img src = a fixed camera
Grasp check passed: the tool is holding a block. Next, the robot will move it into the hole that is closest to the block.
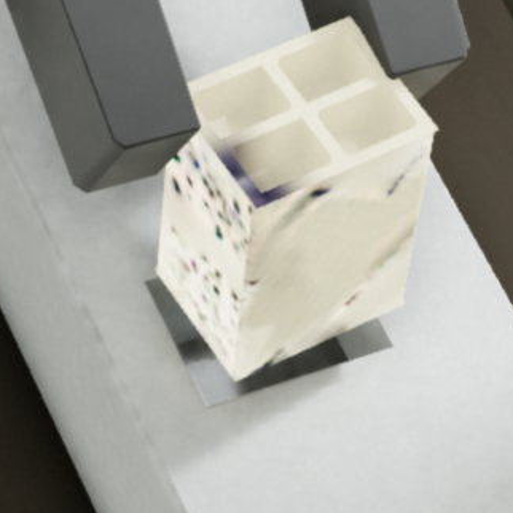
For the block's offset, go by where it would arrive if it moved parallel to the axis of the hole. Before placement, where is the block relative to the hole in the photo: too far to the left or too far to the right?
It's too far to the right.
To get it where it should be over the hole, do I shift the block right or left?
left
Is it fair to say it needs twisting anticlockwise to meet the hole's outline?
No
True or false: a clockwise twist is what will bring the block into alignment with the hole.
True
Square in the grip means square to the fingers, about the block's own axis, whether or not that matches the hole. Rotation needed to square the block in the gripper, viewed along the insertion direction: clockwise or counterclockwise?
Clockwise
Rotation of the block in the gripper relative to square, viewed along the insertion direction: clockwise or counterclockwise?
Counterclockwise
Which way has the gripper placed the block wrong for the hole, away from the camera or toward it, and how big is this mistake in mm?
Toward the camera, 1.4 mm.
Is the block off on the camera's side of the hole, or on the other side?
the camera's side
